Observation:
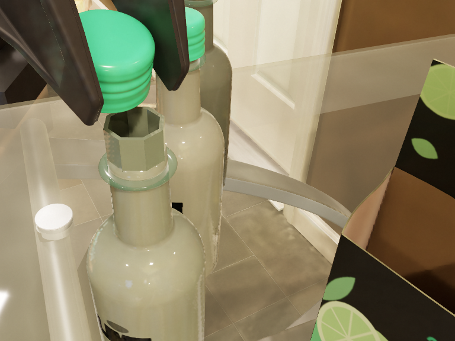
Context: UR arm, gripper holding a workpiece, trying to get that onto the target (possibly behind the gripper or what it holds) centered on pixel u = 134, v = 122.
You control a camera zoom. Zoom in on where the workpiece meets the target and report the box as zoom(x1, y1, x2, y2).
zoom(0, 30, 240, 270)
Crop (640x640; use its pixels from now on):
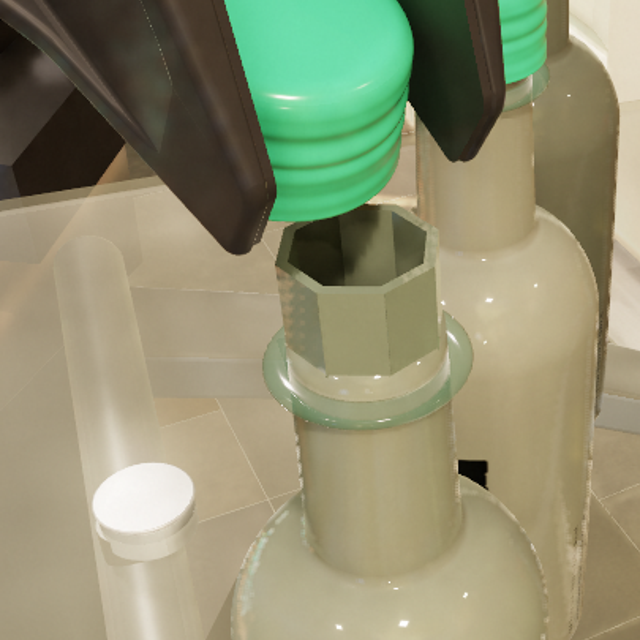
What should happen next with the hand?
Swing the workpiece's tail end 8° to the left and 14° away from the viewer, pivoting on its bottom. Move the workpiece 7 mm to the right and 4 mm away from the viewer. Then guide it straight on.
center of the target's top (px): [358, 246]
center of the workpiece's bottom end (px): [281, 136]
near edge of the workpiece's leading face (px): [285, 224]
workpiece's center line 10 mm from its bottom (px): [285, 65]
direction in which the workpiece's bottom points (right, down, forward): [-0.23, 0.59, 0.77]
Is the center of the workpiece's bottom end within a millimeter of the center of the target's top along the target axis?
no
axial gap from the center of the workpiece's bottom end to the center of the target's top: 18 mm
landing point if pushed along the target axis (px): [299, 273]
